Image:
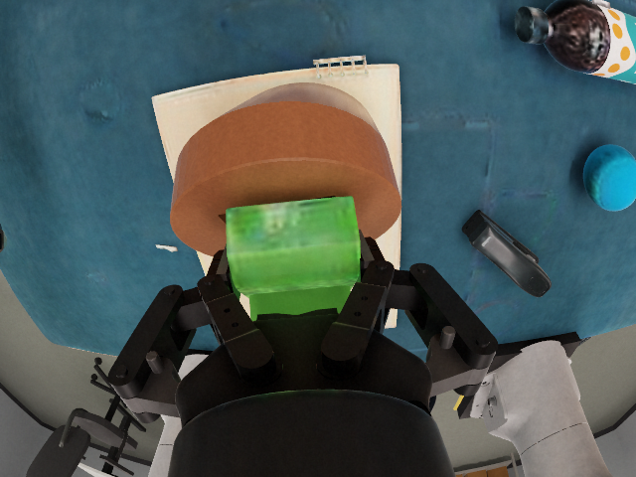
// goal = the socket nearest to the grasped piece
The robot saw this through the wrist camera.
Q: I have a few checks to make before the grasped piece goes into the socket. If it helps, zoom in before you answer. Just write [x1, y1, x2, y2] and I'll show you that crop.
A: [150, 100, 440, 390]
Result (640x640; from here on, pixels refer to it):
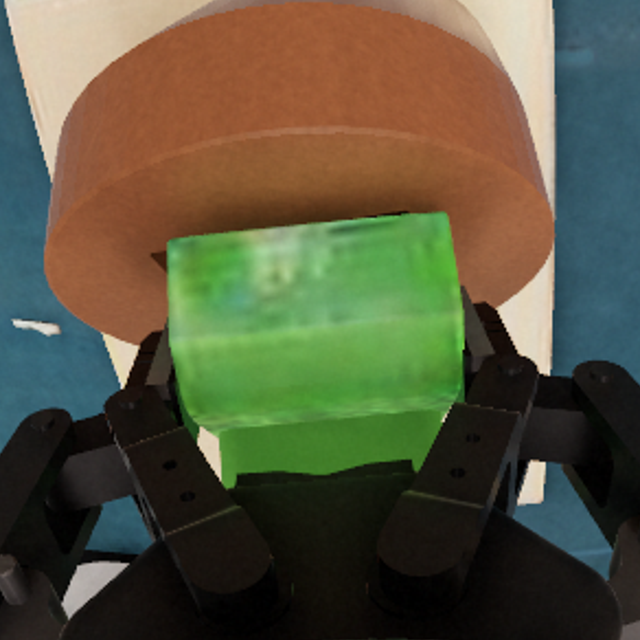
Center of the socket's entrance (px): (302, 283)
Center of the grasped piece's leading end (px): (314, 272)
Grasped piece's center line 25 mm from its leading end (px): (322, 367)
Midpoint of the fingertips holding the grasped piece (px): (319, 332)
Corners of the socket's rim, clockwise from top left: (148, 253), (408, 209), (424, 307), (226, 336)
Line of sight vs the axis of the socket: 66 degrees
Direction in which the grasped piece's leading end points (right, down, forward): [-0.11, -0.94, 0.31]
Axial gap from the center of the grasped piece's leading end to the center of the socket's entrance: 3.0 mm
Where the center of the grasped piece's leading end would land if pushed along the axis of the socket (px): (313, 262)

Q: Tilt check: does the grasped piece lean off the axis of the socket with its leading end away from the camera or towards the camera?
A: Towards

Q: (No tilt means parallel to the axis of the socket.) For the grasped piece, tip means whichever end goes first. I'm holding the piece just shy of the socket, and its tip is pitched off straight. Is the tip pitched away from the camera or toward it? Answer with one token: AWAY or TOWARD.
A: TOWARD

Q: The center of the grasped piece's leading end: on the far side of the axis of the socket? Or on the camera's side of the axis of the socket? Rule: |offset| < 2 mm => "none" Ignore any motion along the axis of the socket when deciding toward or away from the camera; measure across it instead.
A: Camera's side

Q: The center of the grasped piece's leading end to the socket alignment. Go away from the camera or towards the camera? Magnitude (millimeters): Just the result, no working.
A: 12.7 mm away

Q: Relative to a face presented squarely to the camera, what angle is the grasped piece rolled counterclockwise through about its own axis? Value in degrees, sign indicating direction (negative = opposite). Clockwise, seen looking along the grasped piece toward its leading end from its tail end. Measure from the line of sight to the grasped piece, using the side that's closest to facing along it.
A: 2

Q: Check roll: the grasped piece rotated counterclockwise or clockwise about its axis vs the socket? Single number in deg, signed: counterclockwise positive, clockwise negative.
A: -8

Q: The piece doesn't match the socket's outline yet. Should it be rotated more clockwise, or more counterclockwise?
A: It should be rotated more counterclockwise.
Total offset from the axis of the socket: 13.1 mm
